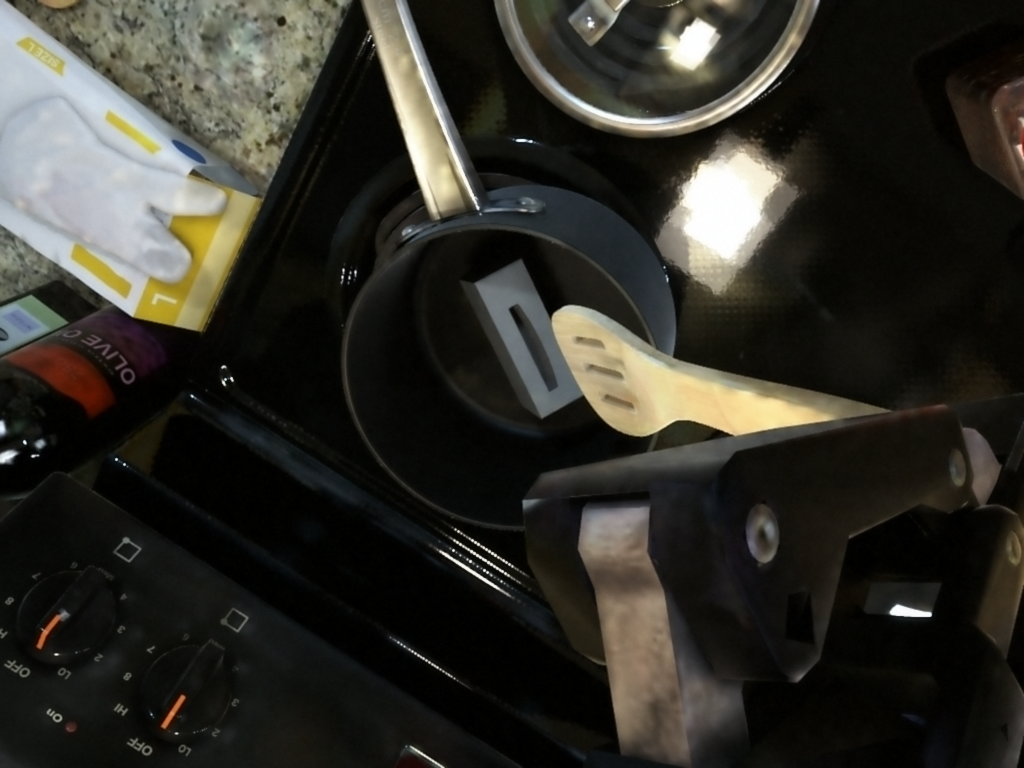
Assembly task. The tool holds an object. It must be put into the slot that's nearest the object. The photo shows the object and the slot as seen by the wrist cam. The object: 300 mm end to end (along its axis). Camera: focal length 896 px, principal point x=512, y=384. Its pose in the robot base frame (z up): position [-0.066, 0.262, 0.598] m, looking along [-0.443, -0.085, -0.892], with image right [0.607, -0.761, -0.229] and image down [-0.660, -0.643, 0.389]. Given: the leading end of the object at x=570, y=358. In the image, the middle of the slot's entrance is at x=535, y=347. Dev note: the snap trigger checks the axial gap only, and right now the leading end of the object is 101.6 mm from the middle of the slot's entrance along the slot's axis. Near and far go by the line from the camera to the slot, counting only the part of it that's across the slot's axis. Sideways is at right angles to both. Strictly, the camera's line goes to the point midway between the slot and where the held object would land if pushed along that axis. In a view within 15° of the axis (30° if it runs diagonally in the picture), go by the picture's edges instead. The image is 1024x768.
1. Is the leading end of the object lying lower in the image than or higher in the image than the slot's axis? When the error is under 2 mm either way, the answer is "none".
none

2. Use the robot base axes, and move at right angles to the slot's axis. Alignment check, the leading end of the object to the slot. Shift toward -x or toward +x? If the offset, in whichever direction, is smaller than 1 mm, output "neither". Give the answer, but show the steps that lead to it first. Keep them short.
Move toward the bottom of the picture ≈ 1.3 mm, along [-0.86, -0.31, 0.40]
Move further from the camera ≈ 14.6 mm, along [0.18, -0.93, -0.33]
x: 1.3 × -0.86 + 14.6 × 0.18 = 1.5 mm
Answer: +x

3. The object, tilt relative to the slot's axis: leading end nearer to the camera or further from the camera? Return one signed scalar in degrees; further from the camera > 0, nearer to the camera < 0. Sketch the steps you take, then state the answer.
If it were straight, the object would be seen about 20° from end-on
It's seen about 19° from end-on
Its back end leans 20 - 19 = 1° nearer to the camera, so its leading end points further from the camera
Answer: 1

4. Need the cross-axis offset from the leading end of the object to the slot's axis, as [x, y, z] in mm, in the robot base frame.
[1.5, -13.9, -4.3]

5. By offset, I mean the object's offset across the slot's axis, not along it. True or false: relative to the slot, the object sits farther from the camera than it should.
False

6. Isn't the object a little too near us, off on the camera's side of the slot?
Yes

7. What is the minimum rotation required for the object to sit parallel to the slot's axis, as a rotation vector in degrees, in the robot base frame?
[1, -1, -1]

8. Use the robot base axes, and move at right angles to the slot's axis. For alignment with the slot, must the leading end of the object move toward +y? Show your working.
Move toward the bottom of the picture ≈ 1.3 mm, along [-0.86, -0.31, 0.40]
Move further from the camera ≈ 14.6 mm, along [0.18, -0.93, -0.33]
y: 1.3 × -0.31 + 14.6 × -0.93 = -14.0 mm
Answer: No

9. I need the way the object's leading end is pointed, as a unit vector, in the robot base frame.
[-0.49, 0.19, -0.85]

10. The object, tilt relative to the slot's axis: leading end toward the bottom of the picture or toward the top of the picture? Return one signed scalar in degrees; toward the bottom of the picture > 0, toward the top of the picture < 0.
1

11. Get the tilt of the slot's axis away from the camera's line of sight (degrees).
18°

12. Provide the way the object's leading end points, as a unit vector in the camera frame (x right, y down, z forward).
[-0.25, -0.13, 0.96]

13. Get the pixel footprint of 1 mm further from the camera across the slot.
1.7

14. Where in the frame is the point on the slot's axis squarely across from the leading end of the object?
x=597, y=372
